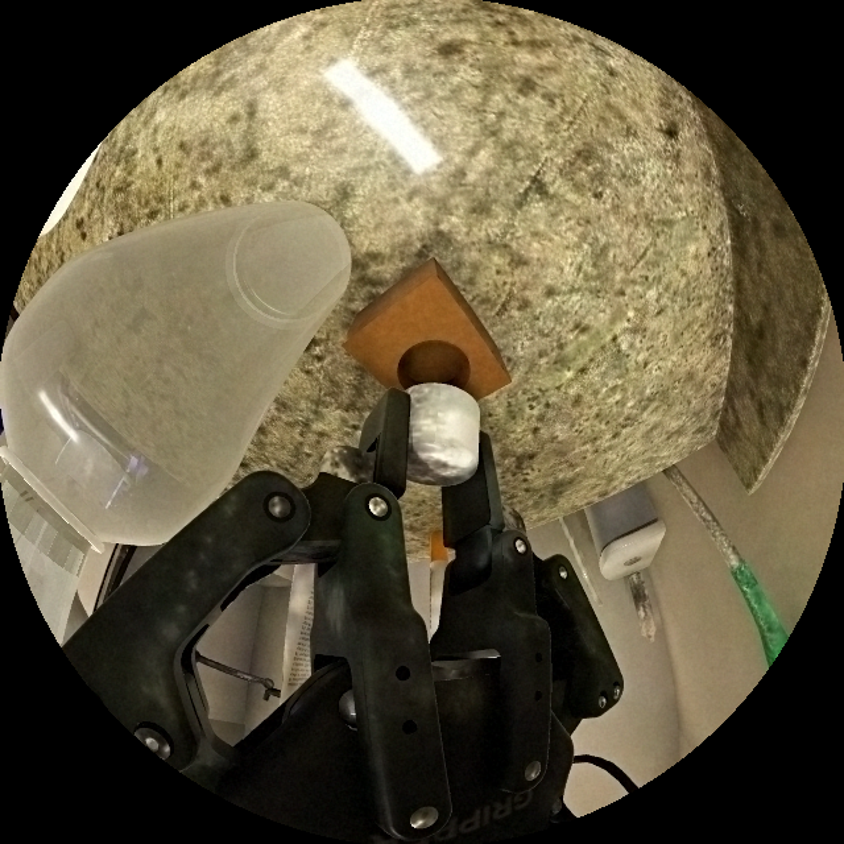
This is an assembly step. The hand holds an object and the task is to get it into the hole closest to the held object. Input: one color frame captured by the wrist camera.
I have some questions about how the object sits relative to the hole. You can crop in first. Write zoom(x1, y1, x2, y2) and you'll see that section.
zoom(330, 250, 560, 480)
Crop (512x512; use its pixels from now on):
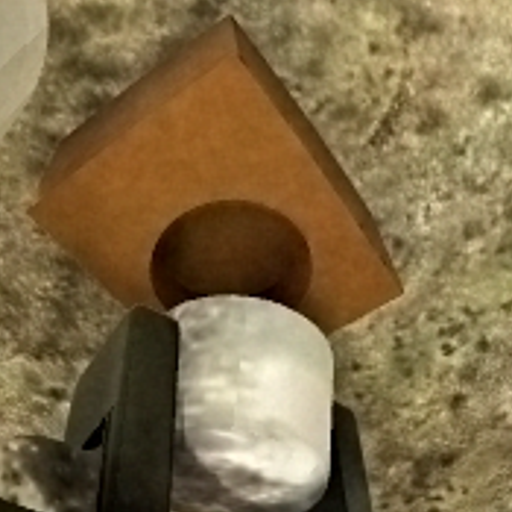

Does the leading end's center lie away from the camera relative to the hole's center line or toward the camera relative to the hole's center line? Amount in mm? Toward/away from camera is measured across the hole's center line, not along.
3.8 mm toward

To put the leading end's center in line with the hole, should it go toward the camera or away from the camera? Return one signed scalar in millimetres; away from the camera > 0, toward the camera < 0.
3.8

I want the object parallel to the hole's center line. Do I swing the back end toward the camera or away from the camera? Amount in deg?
12 degrees toward

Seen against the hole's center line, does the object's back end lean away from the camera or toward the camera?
Away

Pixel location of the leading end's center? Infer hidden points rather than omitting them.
(239, 359)

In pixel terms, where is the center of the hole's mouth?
(231, 272)

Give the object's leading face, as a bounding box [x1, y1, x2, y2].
[147, 295, 332, 410]

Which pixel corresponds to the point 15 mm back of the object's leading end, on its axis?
(228, 444)

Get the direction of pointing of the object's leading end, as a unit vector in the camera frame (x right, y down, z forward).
[0.13, -0.81, 0.57]

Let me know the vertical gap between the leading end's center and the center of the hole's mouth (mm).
29.9

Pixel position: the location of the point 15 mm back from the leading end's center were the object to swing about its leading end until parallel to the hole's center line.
(243, 431)

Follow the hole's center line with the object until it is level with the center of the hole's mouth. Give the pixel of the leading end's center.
(232, 255)

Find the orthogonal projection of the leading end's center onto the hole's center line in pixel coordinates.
(237, 377)
